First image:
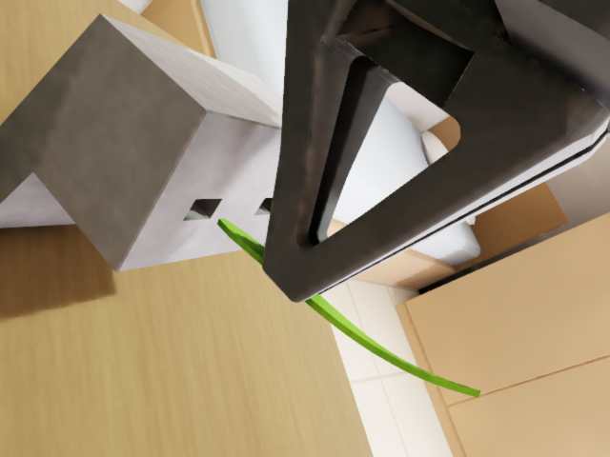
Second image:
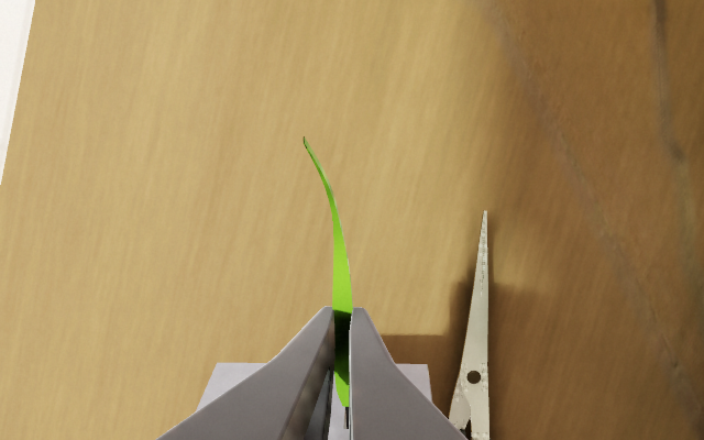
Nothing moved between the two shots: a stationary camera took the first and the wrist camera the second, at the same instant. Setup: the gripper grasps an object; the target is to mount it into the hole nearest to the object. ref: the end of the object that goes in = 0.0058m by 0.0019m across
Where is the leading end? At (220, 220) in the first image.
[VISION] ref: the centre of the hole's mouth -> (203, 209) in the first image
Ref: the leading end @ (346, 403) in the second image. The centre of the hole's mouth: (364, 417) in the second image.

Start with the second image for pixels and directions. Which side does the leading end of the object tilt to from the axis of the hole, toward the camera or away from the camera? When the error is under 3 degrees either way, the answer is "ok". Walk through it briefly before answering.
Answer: If it were straight, the object would be seen about 42° from end-on
It's seen about 34° from end-on
Its rear end leans 42 - 34 = 8° toward the camera, so its leading end points away from the camera
So: away
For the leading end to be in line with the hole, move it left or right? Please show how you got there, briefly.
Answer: Leading end at (346, 403), hole at (364, 417)
Gap along the axis ≈ 3.7 mm
Pushed straight in, it lands at (347, 412)
Its miss has a component of 17.5 px left
Scale that way ≈ 3.5 px/mm
Offset = 17.5 / 3.5 = 5.0 mm
So: right
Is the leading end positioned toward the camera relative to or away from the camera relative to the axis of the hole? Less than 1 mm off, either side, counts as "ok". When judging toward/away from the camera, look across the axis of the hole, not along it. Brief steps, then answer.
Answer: The second image: leading end at (346, 403), hole at (364, 417)
The first image: leading end at (220, 220), hole at (203, 209)
Let g be the gap along the axis, d the offset away from the second image's camera, and s the offset to the right in the second image
s ≈ -5.0 mm
In the second image it looks 3.8 mm out along the axis: 0.64 g + 0.77 d + 0.02 s = 3.8
In the first image it looks 1.2 mm across the axis (right is positive): -0.82 d - 0.57 s = 1.2
Solving: g = 3.7 mm, d = 2.0 mm
So: away
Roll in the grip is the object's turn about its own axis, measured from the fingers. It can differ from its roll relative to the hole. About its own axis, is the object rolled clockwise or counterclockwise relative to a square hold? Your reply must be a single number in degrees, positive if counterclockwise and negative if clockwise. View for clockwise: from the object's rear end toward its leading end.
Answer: 2
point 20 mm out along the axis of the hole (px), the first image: (248, 255)
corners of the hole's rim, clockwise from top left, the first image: (195, 199), (222, 198), (210, 218), (182, 220)
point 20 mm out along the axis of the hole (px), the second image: (362, 364)
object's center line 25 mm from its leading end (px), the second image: (342, 343)
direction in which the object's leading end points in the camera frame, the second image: [0.03, 0.83, 0.55]
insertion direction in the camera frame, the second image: [0.04, 0.89, 0.44]
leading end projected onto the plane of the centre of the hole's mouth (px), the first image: (212, 212)
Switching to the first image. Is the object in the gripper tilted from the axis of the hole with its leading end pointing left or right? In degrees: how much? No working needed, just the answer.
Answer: left, 6 degrees
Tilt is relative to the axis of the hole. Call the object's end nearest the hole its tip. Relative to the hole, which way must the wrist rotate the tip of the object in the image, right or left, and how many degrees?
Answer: Right, 6 degrees
